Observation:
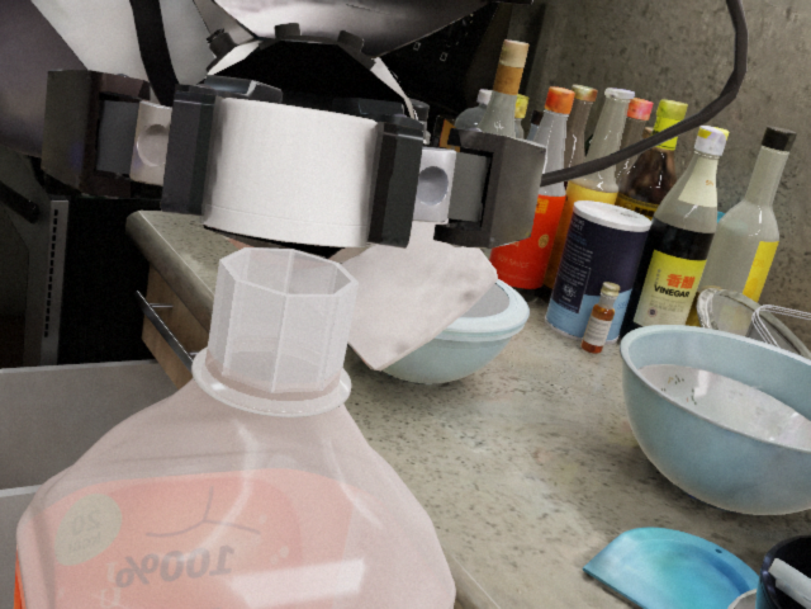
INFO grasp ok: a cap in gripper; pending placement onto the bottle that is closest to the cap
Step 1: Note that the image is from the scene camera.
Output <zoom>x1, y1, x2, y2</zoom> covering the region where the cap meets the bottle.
<zoom>130, 0, 480, 350</zoom>
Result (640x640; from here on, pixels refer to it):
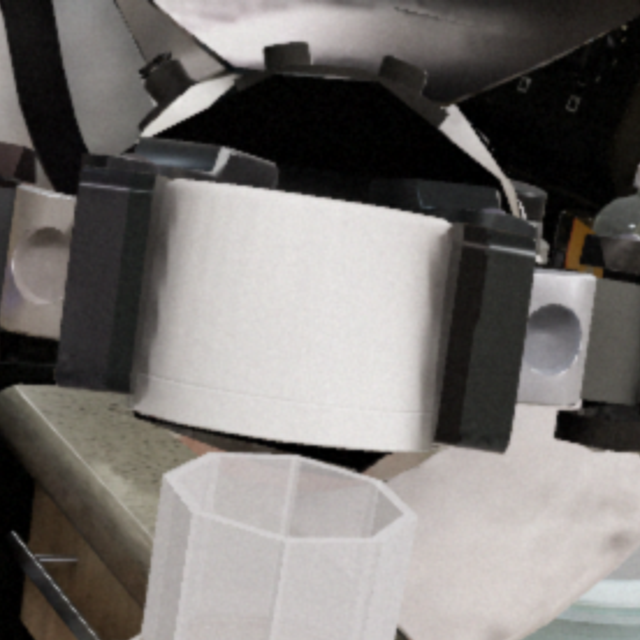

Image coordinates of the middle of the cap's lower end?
[284, 425]

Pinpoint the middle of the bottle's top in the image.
[290, 495]

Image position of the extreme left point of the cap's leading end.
[125, 404]

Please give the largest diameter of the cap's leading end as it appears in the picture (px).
317 px

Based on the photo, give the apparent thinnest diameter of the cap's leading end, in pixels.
31 px

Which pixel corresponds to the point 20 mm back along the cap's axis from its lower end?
[308, 233]

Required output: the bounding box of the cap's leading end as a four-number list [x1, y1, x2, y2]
[125, 401, 439, 452]

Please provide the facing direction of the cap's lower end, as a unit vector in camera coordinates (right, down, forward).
[-0.14, 0.98, 0.16]

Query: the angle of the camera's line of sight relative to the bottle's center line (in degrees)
70°

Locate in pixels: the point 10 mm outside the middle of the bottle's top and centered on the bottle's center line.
[305, 407]

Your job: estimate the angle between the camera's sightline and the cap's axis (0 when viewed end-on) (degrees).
84°

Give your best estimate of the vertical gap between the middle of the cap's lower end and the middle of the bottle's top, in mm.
8.3 mm

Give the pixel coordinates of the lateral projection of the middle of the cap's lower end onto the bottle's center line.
[302, 422]

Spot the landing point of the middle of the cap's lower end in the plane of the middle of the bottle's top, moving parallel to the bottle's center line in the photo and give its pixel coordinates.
[272, 499]

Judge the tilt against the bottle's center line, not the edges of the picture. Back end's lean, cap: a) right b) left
b

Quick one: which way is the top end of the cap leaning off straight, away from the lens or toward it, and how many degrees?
Away from the lens, 12°

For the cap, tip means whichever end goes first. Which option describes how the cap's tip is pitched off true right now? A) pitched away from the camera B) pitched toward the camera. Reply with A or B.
B
